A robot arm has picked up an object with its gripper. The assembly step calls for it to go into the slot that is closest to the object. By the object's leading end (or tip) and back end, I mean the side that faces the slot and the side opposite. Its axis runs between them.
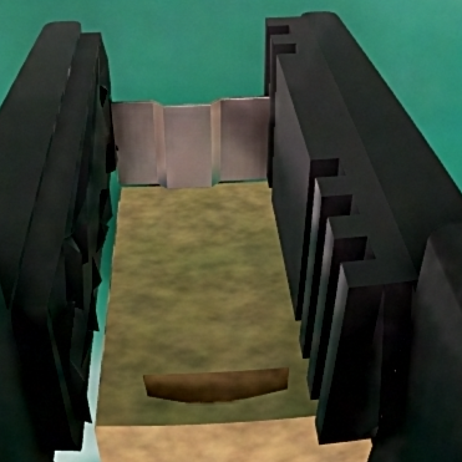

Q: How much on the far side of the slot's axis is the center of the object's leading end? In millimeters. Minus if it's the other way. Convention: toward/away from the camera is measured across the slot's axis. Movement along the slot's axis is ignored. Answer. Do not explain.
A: -0.2

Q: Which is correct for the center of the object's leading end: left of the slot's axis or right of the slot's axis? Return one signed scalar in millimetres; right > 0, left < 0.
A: -1.9

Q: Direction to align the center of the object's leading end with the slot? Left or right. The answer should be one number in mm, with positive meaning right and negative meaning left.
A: 1.9

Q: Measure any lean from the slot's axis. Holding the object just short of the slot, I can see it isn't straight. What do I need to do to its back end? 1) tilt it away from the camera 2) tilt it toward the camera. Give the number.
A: 1
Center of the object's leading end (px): [196, 178]
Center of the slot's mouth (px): [217, 387]
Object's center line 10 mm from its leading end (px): [194, 98]
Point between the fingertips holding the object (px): [193, 90]
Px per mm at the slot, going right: 7.6
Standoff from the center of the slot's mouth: 33.1 mm
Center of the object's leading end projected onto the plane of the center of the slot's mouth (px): [202, 388]
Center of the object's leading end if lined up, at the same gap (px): [214, 177]
